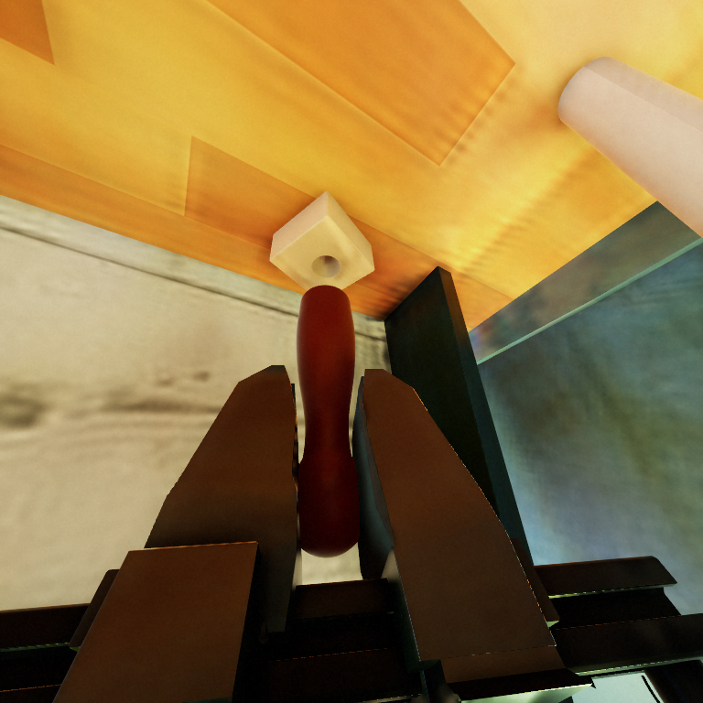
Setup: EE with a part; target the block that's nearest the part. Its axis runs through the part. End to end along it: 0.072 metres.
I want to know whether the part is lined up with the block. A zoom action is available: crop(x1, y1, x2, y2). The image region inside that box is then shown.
crop(170, 210, 530, 570)
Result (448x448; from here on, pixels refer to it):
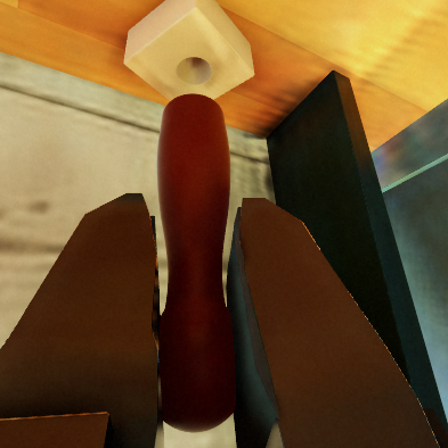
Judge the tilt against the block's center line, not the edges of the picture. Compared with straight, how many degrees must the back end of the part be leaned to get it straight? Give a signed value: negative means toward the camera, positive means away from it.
+6°
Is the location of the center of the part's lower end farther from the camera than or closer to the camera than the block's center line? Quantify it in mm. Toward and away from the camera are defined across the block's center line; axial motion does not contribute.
closer, 0.5 mm
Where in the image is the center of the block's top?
(191, 70)
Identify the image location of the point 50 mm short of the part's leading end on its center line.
(195, 291)
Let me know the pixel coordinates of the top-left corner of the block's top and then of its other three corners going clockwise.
(121, 63), (196, 6), (256, 76), (187, 116)
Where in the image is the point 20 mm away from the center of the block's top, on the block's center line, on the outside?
(191, 117)
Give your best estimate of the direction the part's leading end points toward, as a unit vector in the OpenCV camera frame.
[-0.07, -0.77, 0.63]
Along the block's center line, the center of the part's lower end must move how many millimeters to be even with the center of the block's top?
20.5 mm
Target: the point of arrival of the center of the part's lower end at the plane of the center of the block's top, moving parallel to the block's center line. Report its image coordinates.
(192, 68)
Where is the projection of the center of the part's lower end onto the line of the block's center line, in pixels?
(191, 118)
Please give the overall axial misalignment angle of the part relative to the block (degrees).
6 degrees
